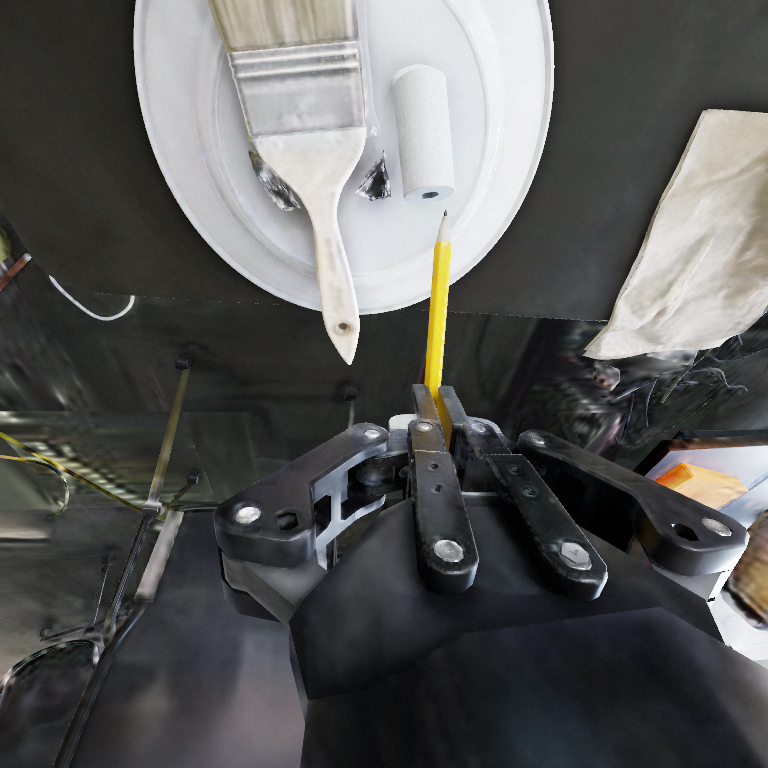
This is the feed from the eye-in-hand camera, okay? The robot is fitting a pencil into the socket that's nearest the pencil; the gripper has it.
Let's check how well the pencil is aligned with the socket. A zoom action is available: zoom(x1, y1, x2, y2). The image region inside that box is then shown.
zoom(380, 180, 500, 300)
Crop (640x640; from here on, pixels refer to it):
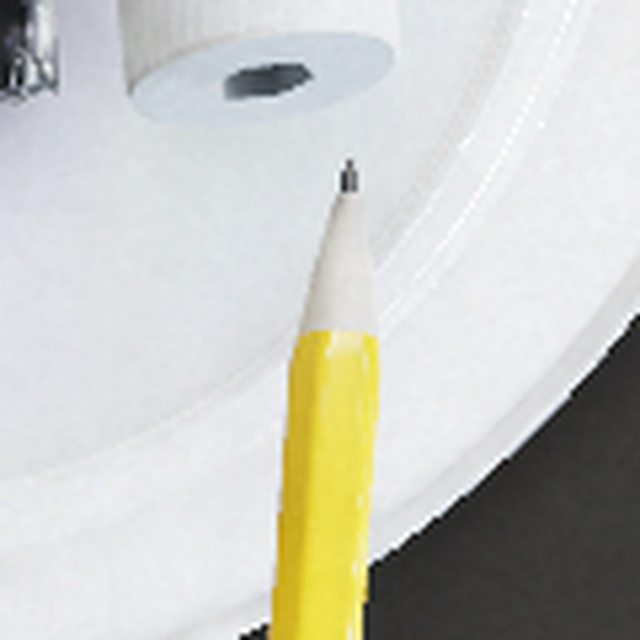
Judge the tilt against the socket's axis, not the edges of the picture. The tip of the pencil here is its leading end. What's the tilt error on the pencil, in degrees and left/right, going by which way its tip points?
9.8° right
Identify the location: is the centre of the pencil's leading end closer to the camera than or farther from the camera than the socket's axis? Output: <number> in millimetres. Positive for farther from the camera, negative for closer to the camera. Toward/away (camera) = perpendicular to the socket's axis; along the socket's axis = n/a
-1.4
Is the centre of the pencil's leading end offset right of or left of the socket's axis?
Right
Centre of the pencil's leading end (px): [351, 159]
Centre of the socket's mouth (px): [262, 82]
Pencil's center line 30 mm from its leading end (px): [320, 552]
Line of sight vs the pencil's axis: 74.3 degrees
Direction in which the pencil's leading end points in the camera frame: [0.05, -0.98, -0.17]
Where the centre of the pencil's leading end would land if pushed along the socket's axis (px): [342, 61]
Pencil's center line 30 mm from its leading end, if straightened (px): [384, 550]
